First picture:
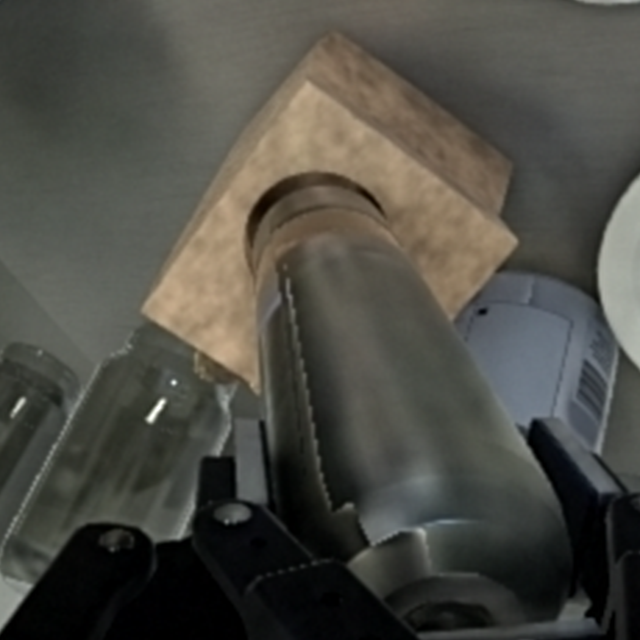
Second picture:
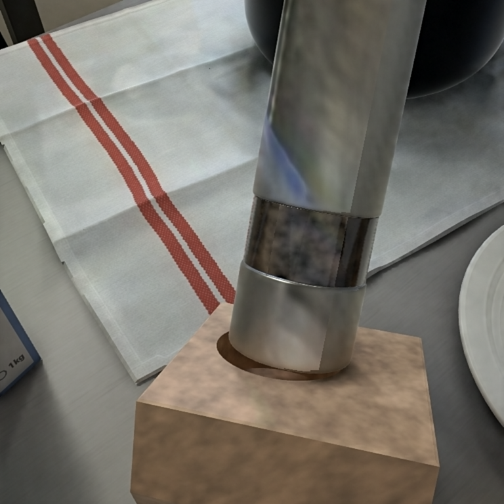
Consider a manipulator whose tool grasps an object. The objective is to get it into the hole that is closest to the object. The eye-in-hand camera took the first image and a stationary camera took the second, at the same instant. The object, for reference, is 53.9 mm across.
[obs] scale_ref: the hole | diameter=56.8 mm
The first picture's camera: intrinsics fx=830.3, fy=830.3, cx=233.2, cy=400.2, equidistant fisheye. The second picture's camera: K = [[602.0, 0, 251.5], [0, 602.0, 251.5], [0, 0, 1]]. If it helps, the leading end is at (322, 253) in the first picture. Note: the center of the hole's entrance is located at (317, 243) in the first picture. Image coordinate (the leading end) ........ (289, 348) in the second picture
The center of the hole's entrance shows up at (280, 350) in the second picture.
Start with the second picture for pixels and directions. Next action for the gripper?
Tilt the object's back end 3° left and 4° to the near side, pivoting on its leading end. Shift the object 3.5 mm left and 1.8 mm to the far side. Then guide it straight in.
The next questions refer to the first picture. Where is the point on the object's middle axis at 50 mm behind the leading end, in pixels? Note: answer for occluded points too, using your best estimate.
(337, 297)
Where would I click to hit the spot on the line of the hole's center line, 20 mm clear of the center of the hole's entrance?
(318, 260)
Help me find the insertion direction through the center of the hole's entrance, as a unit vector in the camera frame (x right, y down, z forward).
[0.08, -0.48, 0.87]
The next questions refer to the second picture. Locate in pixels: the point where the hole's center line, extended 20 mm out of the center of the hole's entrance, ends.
(286, 307)
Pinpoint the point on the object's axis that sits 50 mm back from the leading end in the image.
(309, 237)
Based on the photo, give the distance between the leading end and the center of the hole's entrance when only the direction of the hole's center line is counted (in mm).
2.1 mm
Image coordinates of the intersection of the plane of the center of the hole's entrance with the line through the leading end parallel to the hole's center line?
(288, 353)
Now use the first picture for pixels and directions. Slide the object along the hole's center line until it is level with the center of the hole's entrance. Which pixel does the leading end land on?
(322, 251)
